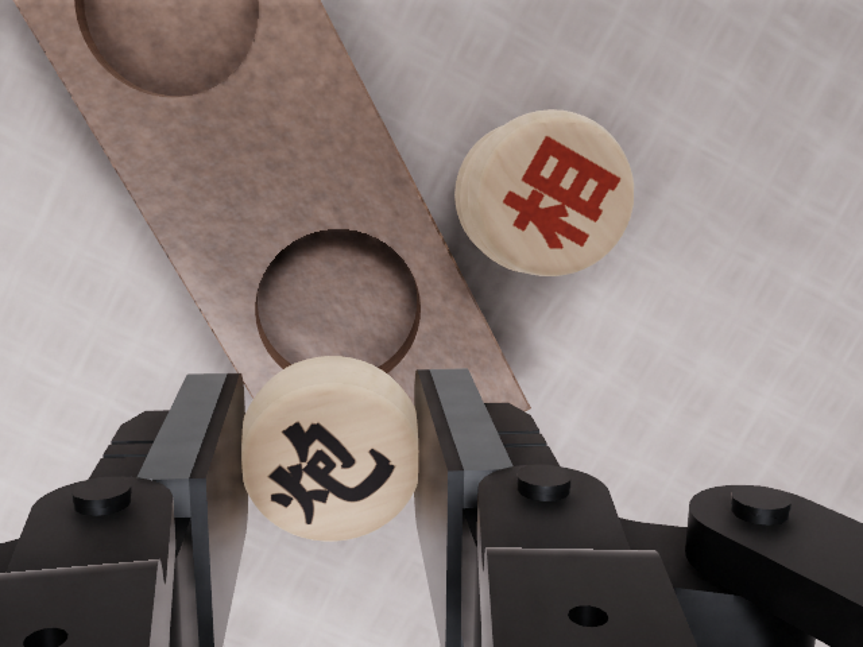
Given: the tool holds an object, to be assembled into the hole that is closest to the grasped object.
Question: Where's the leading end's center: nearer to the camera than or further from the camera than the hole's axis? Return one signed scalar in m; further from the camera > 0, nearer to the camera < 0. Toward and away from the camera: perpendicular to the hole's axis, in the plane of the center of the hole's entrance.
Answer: 0.0101
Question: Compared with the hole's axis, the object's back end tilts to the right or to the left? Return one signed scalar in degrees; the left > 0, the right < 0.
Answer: 1
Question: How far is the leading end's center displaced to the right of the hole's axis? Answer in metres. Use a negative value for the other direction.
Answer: -0.0021
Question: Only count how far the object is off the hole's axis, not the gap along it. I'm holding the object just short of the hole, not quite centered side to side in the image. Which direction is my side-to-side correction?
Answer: Rightward.
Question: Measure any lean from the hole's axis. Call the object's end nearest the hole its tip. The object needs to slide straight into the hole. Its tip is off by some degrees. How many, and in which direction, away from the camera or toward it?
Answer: 8 degrees, toward the camera.
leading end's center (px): [331, 429]
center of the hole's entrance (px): [338, 310]
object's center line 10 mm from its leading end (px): [332, 466]
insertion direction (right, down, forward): [-0.11, -0.24, 0.96]
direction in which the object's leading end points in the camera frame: [-0.09, -0.38, 0.92]
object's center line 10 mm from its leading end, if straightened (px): [332, 456]
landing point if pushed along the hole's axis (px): [329, 371]
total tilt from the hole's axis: 8 degrees
